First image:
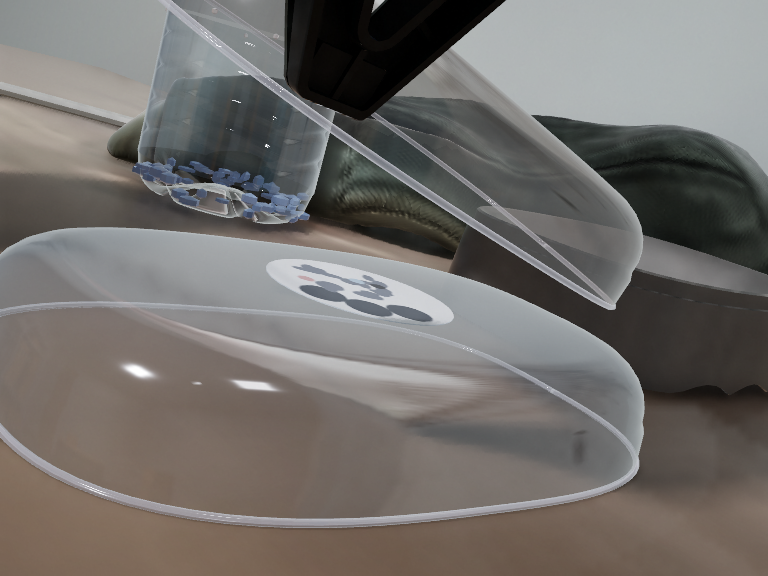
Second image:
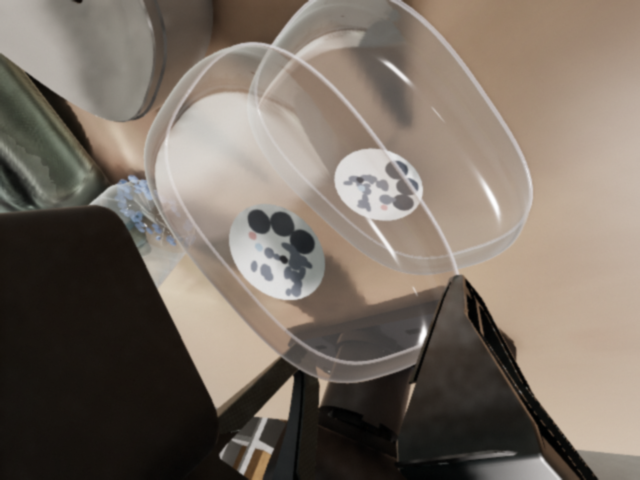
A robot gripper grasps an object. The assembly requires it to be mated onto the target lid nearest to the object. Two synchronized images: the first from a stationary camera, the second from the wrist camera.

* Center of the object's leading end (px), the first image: (385, 141)
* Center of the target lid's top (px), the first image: (359, 289)
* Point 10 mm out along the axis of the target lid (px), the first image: (373, 240)
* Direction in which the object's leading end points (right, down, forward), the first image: [-0.59, 0.78, 0.19]
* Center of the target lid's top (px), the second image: (376, 188)
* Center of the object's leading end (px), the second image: (300, 229)
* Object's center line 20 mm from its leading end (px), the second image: (277, 251)
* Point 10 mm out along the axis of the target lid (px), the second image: (370, 203)
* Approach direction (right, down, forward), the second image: [0.35, -0.72, 0.61]
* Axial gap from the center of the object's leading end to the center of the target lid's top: 27.7 mm
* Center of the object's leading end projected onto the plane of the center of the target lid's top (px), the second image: (323, 187)
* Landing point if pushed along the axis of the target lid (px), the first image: (352, 262)
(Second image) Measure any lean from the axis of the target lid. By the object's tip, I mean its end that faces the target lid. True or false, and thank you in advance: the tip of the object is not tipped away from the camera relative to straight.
False
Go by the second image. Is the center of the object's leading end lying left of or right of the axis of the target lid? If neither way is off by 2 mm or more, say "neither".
Left
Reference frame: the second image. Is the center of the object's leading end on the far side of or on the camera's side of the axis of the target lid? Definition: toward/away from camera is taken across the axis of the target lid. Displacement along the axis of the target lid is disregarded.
Far side
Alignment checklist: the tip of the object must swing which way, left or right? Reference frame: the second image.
left
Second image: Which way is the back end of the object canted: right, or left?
It's canted left.
